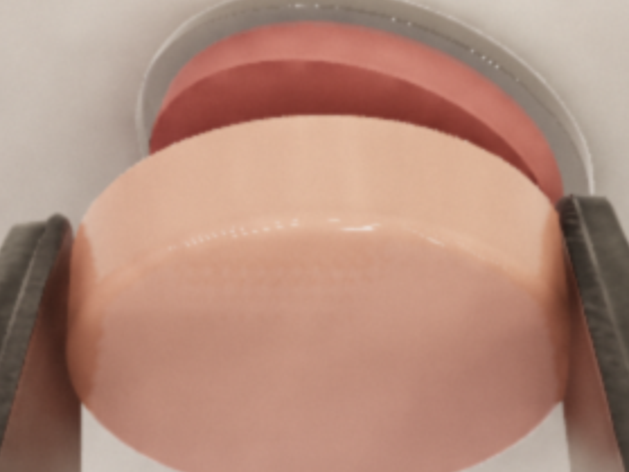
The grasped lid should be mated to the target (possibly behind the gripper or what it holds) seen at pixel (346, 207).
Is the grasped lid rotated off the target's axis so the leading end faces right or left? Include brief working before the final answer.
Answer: Leading end at (319,273)
10 mm back along its center line: (320,348)
If it were straight, that would be at (296,345)
The difference has a component of 24.2 px right
At about 9.17 px/mm, that's 24.2 / 9.17 = 2.6 mm
Its tail end leans asin(2.6 / 10) = 15° that way, so its leading end points left
Final answer: left
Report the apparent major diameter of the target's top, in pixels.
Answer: 423
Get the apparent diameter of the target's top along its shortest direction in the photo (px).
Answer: 254
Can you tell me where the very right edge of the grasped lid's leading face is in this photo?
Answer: (559,297)
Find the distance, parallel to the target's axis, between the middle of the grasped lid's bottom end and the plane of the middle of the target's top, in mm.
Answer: 9.7 mm
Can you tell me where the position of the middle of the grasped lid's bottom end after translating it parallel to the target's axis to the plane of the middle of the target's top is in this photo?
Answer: (340,207)
